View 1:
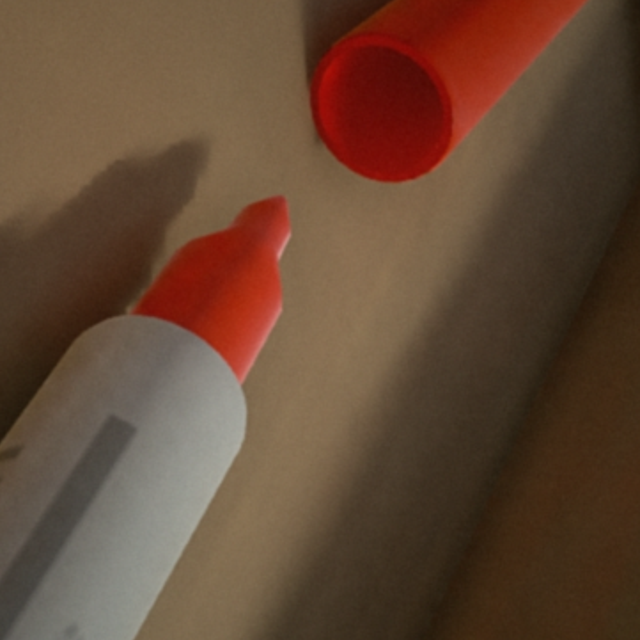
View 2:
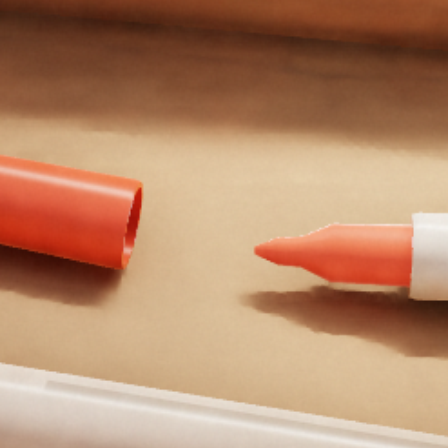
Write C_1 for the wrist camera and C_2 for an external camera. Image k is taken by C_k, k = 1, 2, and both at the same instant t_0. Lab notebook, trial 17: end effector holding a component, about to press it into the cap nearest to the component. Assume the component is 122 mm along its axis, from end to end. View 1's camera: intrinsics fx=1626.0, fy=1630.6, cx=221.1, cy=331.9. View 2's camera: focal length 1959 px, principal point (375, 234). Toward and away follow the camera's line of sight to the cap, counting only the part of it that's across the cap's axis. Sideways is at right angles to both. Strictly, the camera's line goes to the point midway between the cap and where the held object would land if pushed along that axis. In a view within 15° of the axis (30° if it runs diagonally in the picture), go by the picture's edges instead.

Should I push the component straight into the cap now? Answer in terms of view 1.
Not yet. Swing the component's tail end 10° up in the image, pivoting on its leading end. Then slide it straight in.
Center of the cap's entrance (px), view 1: (380, 110)
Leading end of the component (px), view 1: (280, 201)
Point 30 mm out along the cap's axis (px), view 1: (178, 292)
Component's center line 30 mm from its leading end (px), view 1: (85, 506)
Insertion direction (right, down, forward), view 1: [0.47, -0.46, 0.75]
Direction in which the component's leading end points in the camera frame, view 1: [0.37, -0.59, 0.72]
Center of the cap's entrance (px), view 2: (132, 225)
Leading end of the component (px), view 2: (254, 250)
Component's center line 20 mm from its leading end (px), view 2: (409, 255)
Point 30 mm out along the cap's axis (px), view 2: (361, 271)
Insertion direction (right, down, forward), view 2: [-0.98, -0.20, 0.01]
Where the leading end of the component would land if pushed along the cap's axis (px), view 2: (132, 225)
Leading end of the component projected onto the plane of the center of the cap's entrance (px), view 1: (377, 113)
